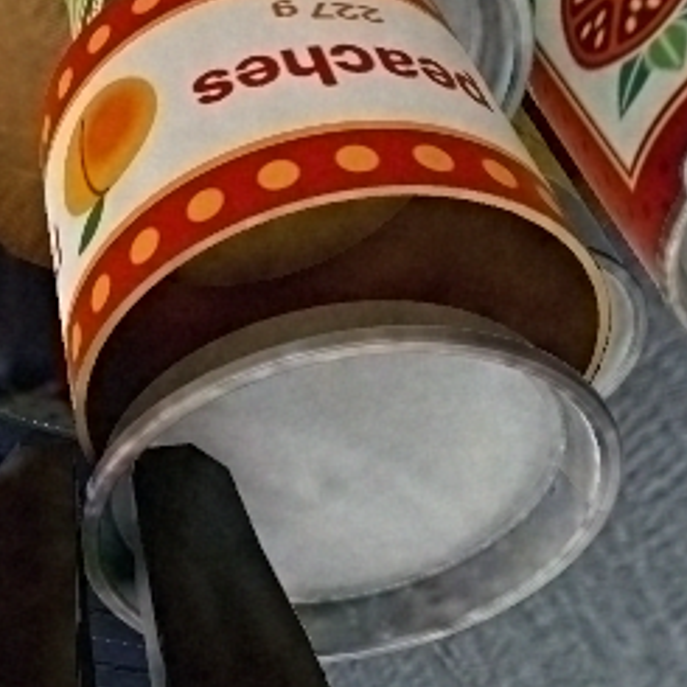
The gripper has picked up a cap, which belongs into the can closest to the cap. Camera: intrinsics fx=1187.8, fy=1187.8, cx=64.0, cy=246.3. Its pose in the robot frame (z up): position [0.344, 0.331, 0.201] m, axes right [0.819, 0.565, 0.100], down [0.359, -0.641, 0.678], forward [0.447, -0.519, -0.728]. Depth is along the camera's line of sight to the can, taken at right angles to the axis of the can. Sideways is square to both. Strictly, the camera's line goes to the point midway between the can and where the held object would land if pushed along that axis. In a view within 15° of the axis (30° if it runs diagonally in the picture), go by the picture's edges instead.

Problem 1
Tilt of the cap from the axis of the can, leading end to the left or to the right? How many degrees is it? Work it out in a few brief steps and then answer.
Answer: Leading end at (330, 465)
10 mm back along its center line: (349, 531)
If it were straight, that would be at (352, 532)
The difference has a component of 2.2 px to the left
At about 8.27 px/mm, that's 2.2 / 8.27 = 0.3 mm
Its back end leans asin(0.3 / 10) = 2° that way, so its leading end points to the right
Answer: 2 degrees right

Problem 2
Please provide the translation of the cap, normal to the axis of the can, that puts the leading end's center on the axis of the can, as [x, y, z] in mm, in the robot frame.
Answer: [-7.7, 10.5, 0.0]

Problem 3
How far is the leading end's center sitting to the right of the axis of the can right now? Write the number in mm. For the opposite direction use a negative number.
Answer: -4.1

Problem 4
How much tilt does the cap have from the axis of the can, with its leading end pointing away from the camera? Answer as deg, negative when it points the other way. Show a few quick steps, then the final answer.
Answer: Leading end at (330, 465)
10 mm back along its center line: (349, 531)
If it were straight, that would be at (352, 532)
The difference has a component of 1.4 px nearer to the camera
At about 4.38 px/mm, that's 1.4 / 4.38 = 0.3 mm
Its back end leans asin(0.3 / 10) = 2° that way, so its leading end points further from the camera
Answer: 2

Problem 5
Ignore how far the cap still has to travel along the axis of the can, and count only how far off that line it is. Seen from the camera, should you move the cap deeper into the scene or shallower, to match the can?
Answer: Shallower

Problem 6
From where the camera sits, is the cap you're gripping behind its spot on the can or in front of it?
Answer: Behind

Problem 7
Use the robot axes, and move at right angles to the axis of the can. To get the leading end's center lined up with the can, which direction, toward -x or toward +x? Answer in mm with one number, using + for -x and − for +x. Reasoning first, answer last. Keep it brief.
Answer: Move to the right ≈ 4.1 mm, along [0.58, 0.82, 0.00]
Move further from the camera ≈ -12.4 mm, along [0.82, -0.58, 0.00]
x: 4.1 × 0.58 + -12.4 × 0.82 = -7.8 mm
Answer: 7.8

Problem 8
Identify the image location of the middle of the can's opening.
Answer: (339, 386)

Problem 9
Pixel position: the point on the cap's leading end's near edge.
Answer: (277, 313)

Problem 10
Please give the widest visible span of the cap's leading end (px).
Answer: 479

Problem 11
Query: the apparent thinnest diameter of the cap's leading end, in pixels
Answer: 283

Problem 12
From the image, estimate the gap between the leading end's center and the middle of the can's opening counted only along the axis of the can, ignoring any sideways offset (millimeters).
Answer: 2.2

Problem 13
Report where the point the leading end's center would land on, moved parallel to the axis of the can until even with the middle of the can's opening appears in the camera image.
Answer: (326, 451)

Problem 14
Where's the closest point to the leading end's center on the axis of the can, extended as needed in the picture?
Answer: (344, 400)
